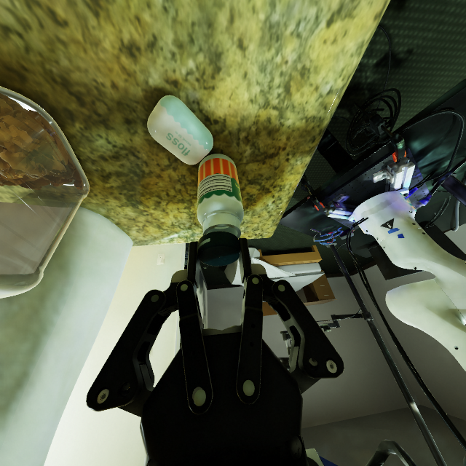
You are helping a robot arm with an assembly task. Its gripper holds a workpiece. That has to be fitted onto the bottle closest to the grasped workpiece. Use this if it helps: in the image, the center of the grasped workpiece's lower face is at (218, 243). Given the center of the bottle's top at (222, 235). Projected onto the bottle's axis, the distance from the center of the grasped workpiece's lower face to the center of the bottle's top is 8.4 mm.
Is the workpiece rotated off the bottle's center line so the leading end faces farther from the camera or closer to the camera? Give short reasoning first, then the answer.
Leading end at (218, 243)
10 mm back along its center line: (219, 252)
If it were straight, that would be at (219, 253)
The difference has a component of 0.5 px closer to the camera
At about 0.46 px/mm, that's 0.5 / 0.46 = 1.1 mm
Its rear end leans asin(1.1 / 10) = 6° that way, so its leading end points farther from the camera
Answer: farther
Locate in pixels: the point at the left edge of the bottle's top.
(202, 236)
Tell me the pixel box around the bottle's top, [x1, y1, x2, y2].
[203, 224, 241, 244]
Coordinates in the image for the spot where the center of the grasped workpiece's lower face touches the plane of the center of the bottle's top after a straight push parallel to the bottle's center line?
(218, 236)
